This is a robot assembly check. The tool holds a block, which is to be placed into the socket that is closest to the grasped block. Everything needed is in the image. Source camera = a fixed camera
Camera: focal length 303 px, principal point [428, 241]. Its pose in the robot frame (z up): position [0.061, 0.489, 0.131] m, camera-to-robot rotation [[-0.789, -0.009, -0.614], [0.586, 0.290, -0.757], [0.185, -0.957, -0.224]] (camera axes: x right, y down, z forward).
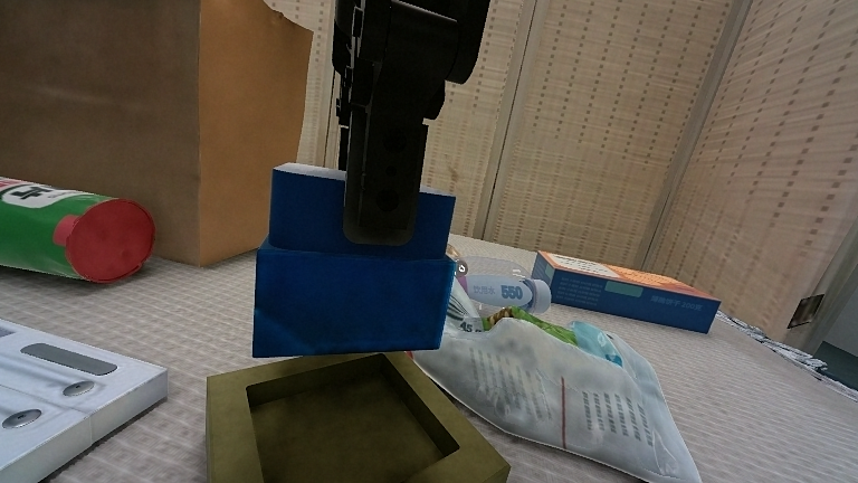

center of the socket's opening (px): [349, 416]
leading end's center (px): [348, 309]
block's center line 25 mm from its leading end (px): [355, 256]
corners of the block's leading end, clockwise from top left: [278, 279], [401, 283], [440, 349], [250, 358]
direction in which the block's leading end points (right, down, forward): [-0.17, 0.96, 0.23]
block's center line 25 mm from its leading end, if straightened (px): [356, 256]
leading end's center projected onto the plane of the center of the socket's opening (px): [339, 377]
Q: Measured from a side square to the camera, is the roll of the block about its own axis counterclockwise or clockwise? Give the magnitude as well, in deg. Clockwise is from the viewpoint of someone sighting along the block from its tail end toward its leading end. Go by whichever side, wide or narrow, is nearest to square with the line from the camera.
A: counterclockwise, 8 degrees
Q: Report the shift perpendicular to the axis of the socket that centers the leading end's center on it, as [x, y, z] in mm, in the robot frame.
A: [4.5, 23.2, 0.0]
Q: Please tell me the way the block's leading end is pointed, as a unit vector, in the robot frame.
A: [-0.01, 0.01, -1.00]
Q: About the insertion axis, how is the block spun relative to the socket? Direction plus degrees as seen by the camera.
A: CW 18°
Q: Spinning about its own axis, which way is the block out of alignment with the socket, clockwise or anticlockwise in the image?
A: It's out clockwise.
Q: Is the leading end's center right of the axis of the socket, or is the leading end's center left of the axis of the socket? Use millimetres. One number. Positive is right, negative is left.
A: -6.6
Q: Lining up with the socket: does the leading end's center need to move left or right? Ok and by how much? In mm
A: right, 6.6 mm
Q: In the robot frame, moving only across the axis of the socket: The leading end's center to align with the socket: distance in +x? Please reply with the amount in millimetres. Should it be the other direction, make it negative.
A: 4.5
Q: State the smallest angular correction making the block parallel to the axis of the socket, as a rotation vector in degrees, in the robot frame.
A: [0, -1, 0]
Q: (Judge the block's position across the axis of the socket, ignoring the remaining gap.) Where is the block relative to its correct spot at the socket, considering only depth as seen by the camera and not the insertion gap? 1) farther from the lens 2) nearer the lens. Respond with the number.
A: 1
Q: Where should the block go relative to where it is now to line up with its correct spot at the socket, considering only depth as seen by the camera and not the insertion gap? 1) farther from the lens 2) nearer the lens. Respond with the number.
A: 2
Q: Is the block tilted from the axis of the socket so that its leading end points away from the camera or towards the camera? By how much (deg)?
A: 0 degrees
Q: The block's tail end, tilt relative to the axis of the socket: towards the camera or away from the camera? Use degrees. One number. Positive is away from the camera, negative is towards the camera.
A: 0
